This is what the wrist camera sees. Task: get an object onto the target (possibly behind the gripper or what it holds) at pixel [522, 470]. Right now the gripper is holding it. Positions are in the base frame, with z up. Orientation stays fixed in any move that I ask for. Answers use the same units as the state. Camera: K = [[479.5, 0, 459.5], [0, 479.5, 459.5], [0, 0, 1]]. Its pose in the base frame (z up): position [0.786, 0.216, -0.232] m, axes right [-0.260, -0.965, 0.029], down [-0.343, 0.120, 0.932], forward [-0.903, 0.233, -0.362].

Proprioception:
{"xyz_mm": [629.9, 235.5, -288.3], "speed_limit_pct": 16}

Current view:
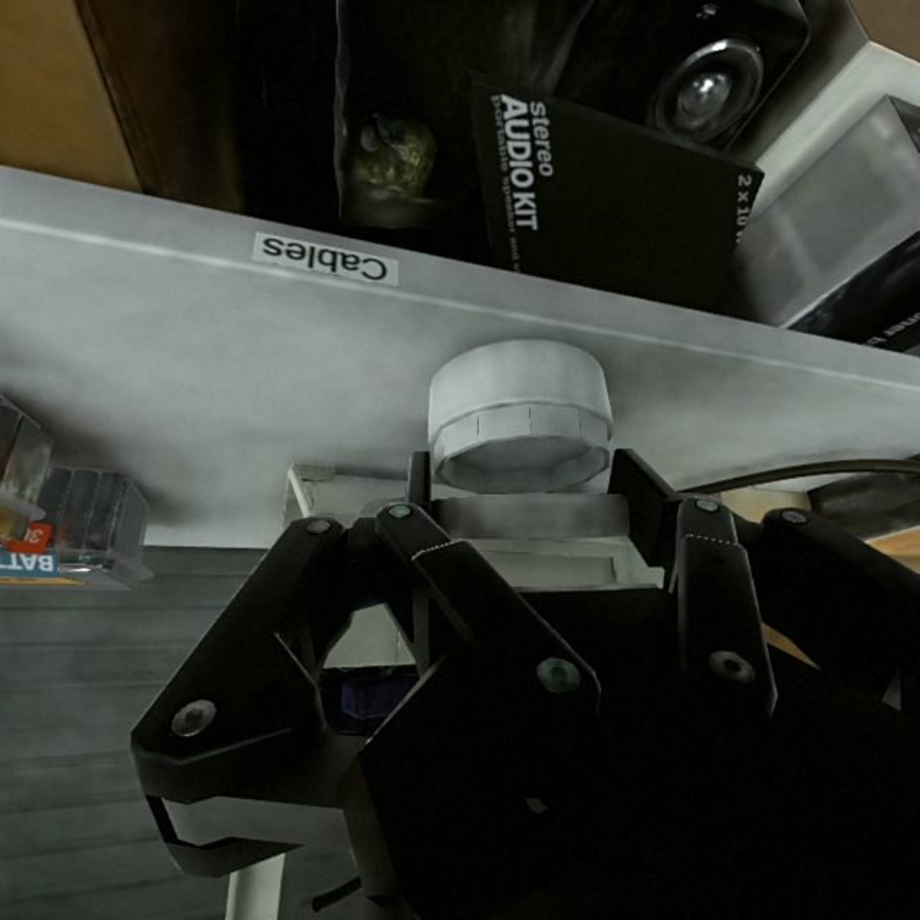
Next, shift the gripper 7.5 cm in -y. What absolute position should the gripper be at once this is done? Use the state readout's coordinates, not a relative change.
[629.9, 160.5, -288.3]
